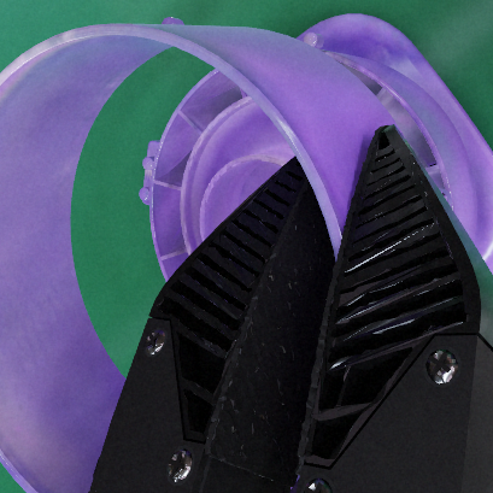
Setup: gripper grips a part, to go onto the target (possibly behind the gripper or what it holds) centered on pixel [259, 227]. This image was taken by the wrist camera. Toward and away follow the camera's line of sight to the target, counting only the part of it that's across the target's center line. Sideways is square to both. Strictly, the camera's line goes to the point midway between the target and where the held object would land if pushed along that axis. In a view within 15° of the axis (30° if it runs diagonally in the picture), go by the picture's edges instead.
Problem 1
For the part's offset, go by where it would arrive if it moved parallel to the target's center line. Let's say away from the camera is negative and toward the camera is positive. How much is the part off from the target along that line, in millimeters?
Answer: +5.7 mm
